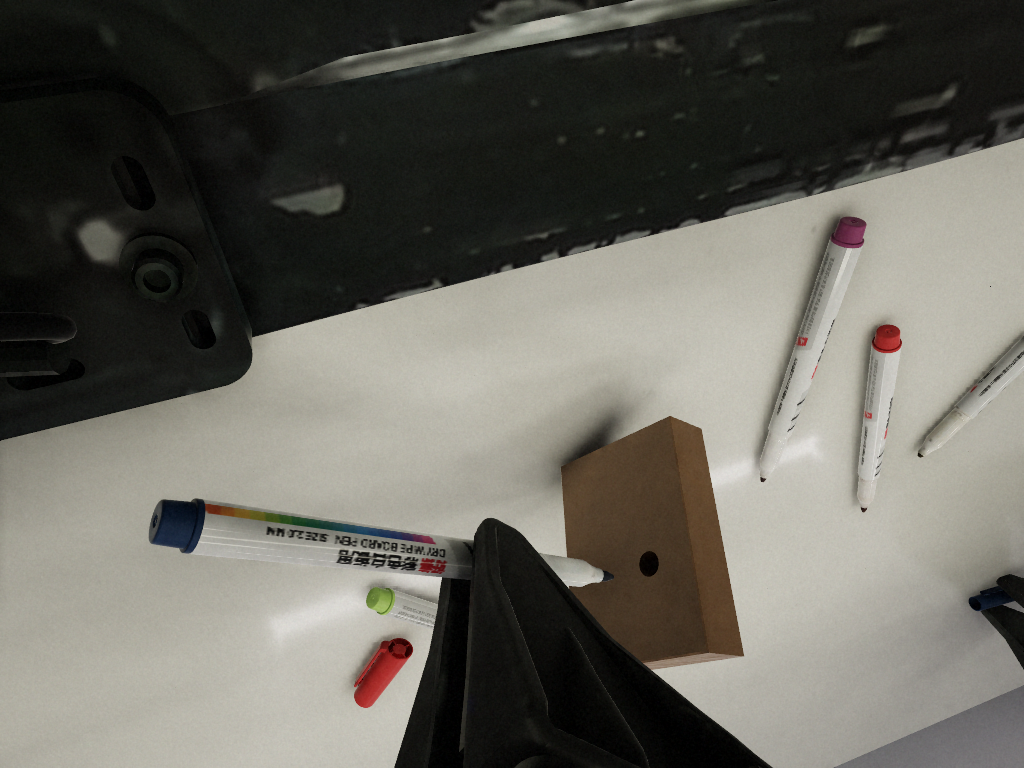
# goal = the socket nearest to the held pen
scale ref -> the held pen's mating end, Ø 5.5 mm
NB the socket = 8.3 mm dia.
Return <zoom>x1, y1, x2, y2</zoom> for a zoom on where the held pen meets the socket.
<zoom>520, 500, 690, 670</zoom>
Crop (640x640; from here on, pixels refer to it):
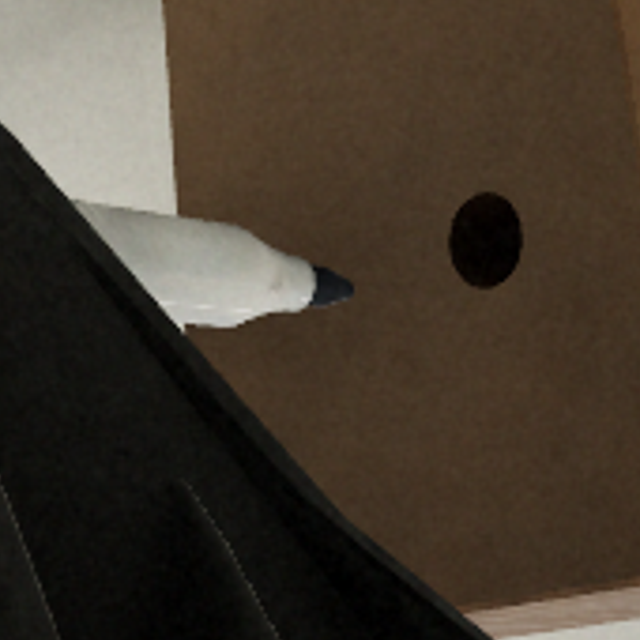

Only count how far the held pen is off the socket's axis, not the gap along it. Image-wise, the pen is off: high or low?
Low

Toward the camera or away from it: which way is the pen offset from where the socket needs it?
Away

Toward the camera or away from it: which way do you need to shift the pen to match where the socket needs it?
Toward

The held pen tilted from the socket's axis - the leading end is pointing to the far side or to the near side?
far side

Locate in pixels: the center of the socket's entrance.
(485, 240)

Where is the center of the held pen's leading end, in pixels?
(351, 290)

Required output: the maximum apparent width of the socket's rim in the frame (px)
97 px

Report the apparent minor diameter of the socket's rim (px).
73 px

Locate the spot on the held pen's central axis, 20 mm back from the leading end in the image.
(185, 270)

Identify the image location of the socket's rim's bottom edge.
(478, 288)

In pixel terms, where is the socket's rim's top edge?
(491, 192)

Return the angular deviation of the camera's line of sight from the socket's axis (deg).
41.1 degrees

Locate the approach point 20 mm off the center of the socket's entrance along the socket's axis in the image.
(327, 207)

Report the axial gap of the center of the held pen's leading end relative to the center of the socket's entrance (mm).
14.2 mm

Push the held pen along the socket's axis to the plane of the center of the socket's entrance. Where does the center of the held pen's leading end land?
(462, 310)
